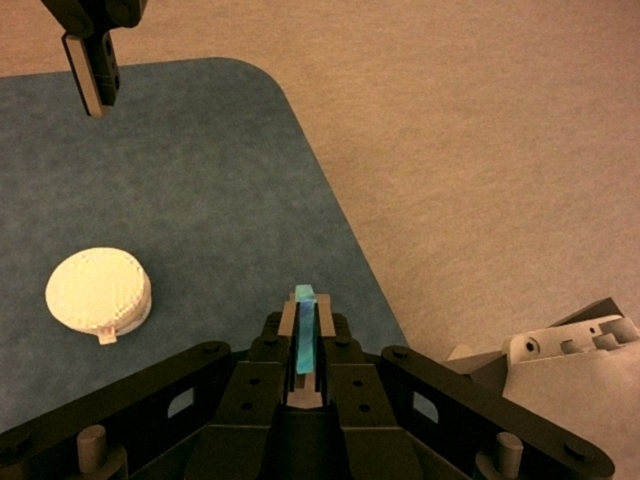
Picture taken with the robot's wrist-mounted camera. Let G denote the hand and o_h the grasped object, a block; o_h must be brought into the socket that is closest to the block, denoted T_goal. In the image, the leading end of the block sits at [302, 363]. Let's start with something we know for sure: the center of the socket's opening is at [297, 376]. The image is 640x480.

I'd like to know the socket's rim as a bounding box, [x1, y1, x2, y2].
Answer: [288, 365, 306, 388]

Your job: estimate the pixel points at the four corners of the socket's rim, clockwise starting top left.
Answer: [289, 365], [306, 365], [306, 388], [288, 388]

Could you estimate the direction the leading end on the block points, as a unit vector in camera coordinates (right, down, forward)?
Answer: [-0.05, 0.92, 0.39]

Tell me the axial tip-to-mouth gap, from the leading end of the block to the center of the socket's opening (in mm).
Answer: 14.1

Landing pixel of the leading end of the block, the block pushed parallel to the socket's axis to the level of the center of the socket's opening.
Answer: [301, 383]

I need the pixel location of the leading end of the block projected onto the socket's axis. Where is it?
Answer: [299, 356]

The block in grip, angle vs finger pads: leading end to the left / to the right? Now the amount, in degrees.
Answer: 0°

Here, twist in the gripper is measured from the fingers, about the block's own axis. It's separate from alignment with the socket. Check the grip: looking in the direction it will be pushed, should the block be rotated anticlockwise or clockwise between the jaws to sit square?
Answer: It should be rotated clockwise between the jaws.

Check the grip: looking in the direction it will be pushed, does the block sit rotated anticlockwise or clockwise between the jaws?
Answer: It sits rotated anticlockwise between the jaws.

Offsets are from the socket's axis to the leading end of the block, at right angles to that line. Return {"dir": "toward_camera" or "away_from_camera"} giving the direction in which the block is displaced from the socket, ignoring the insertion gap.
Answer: {"dir": "toward_camera"}

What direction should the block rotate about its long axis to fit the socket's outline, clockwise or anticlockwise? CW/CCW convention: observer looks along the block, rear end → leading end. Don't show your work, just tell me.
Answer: Clockwise

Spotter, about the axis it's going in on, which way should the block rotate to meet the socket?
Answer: Clockwise

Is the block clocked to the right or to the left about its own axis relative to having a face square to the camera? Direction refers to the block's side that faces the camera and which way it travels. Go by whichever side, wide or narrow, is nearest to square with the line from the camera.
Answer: Right

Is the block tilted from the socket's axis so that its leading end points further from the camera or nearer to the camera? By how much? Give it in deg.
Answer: 1° nearer
